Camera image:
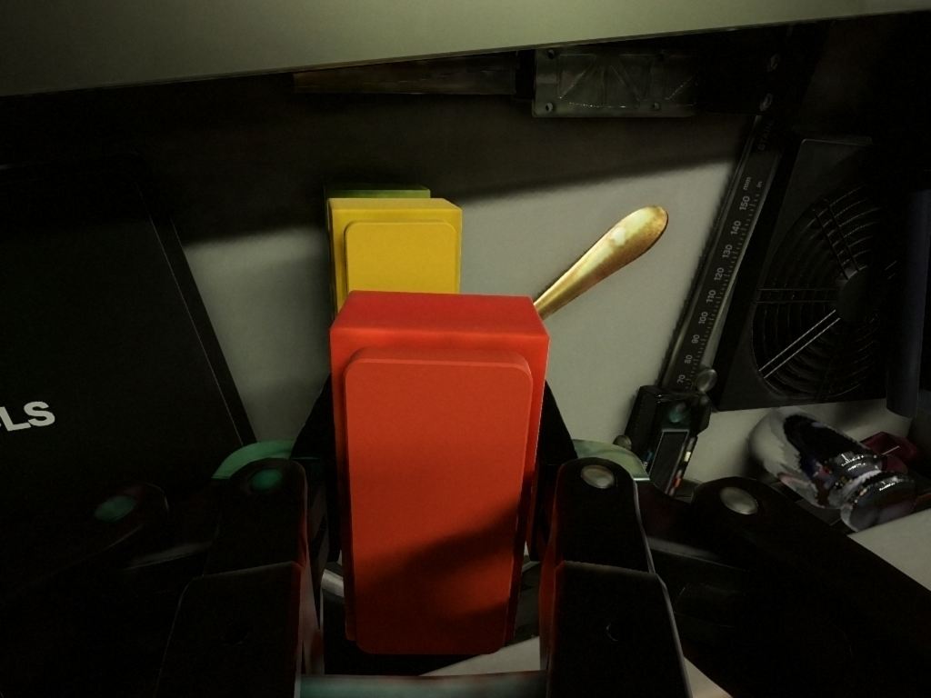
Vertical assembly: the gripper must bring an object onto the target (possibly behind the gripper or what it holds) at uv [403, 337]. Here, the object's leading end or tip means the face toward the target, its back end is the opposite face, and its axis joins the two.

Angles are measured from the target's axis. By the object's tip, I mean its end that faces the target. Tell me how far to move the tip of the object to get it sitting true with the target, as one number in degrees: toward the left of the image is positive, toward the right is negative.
13°
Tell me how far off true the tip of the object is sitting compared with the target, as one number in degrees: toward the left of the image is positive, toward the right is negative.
-13°
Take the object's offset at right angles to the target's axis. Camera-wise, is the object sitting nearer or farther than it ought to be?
farther
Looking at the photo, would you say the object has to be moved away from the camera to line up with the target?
No
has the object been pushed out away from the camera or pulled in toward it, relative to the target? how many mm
pushed out away from the camera, 7 mm
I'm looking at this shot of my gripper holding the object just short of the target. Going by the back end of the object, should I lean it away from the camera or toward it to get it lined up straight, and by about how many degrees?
Away from the camera, 5°
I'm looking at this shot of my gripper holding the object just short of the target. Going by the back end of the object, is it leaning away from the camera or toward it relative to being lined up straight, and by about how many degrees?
Toward the camera, 5°
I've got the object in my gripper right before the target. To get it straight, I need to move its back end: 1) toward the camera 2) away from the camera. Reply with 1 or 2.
2
